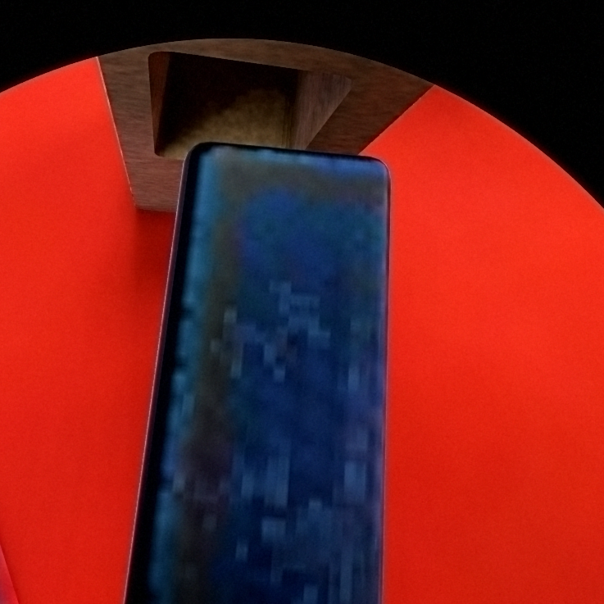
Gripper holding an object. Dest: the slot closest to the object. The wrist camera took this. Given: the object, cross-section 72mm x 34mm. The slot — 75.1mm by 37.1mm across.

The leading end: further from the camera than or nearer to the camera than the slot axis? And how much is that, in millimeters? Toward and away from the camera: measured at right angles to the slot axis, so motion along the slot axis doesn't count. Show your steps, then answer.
Leading end at [277, 186], slot at [234, 125]
Gap along the axis ≈ 14.1 mm
Pushed straight in, it lands at [282, 122]
Its miss has a component of 7.8 px nearer to the camera
Scale that way ≈ 1.36 px/mm
Offset = 7.8 / 1.36 = 5.7 mm
Answer: 5.7 mm nearer
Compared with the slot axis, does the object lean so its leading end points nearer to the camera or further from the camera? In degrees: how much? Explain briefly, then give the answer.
If it were straight, the object would be seen about 78° from end-on
It's seen about 79° from end-on
Its rear end leans 79 - 78 = 1° further from the camera, so its leading end points nearer to the camera
Answer: 1° nearer
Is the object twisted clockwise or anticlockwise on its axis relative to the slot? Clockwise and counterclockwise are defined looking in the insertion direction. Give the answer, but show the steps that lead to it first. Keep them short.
Across its leading end, its midline runs from [201, 179] to [352, 192]
Matched to the slot, that would run from [201, 177] to [351, 194]
So it's rolled about 5° anticlockwise
Answer: anticlockwise
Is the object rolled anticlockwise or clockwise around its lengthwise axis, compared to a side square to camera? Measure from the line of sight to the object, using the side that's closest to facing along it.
clockwise
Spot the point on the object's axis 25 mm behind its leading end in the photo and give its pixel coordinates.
[267, 311]
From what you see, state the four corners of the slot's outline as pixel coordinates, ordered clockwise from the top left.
[147, 48], [359, 78], [287, 172], [154, 156]
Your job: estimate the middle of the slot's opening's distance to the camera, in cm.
14.8 cm
